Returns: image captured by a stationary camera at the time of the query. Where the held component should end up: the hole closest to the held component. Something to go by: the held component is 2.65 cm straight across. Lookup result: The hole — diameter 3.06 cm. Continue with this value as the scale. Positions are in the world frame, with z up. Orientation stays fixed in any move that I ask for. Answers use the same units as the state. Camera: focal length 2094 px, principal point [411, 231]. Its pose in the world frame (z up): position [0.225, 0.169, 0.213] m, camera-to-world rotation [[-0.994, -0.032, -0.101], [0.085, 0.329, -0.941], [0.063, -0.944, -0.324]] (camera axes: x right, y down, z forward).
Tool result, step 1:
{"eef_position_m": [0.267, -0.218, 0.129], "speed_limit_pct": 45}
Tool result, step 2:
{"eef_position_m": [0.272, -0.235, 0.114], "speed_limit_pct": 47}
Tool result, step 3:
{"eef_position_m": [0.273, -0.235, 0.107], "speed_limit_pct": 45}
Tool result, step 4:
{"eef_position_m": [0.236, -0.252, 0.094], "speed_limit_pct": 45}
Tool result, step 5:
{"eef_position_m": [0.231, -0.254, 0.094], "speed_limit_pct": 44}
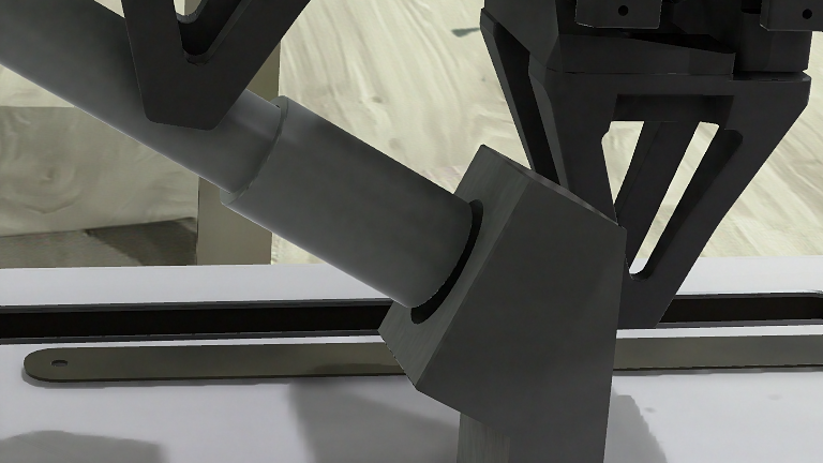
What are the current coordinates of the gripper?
[0.231, -0.254, 0.094]

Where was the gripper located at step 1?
[0.267, -0.218, 0.129]

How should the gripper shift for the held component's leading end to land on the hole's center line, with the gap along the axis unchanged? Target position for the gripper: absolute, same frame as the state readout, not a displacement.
[0.231, -0.254, 0.094]
